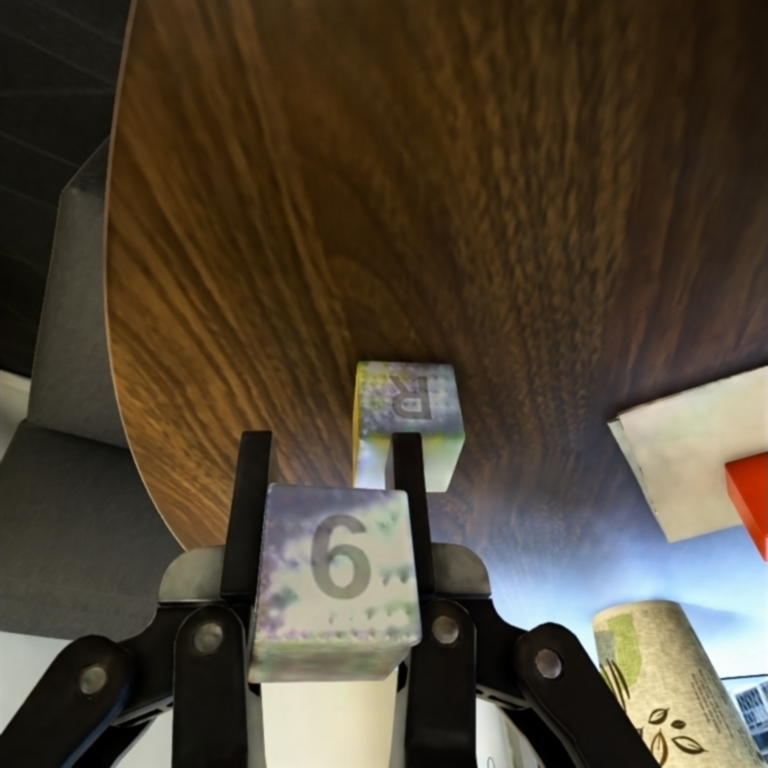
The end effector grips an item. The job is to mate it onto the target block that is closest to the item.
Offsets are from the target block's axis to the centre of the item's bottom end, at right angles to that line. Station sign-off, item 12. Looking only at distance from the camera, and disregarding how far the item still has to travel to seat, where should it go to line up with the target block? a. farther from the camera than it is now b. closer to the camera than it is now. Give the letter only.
a
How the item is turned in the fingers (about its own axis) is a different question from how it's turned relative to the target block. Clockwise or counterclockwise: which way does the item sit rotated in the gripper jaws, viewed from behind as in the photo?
Clockwise
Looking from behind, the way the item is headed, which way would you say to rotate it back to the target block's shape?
Counterclockwise.
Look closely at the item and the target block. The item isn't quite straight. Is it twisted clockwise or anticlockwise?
clockwise
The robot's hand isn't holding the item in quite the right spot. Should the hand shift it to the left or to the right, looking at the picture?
It should shift it to the right.
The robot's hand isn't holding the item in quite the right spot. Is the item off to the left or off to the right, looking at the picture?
It's off to the left.
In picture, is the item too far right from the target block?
No
